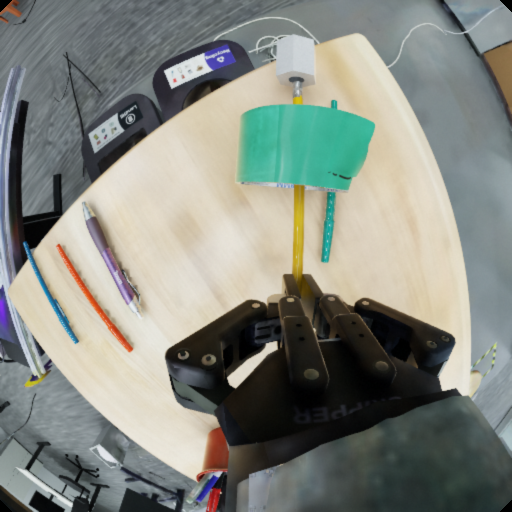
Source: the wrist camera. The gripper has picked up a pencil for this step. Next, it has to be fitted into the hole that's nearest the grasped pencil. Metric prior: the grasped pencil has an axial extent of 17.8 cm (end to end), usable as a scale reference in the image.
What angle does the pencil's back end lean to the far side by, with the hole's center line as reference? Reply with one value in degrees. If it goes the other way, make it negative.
-8.3
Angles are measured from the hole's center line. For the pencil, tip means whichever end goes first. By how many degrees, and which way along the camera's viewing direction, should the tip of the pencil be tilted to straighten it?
8.3° toward the camera
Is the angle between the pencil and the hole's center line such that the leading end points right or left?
left
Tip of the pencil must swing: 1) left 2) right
2
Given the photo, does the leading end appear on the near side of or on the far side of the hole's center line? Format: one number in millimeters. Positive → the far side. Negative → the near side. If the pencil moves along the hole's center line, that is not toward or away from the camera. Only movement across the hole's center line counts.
0
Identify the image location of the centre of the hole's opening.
[296, 79]
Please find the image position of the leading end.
[297, 83]
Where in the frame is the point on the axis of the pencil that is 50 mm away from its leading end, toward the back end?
[299, 140]
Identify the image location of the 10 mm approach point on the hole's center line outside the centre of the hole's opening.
[296, 90]
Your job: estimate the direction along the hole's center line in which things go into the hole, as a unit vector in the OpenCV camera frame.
[0.05, -0.97, -0.25]
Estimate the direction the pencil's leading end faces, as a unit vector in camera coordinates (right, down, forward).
[0.02, -0.99, -0.11]
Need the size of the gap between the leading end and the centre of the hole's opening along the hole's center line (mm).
4 mm
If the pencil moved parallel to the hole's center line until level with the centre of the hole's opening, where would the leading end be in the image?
[297, 79]
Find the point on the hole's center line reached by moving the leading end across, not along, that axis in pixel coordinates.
[296, 83]
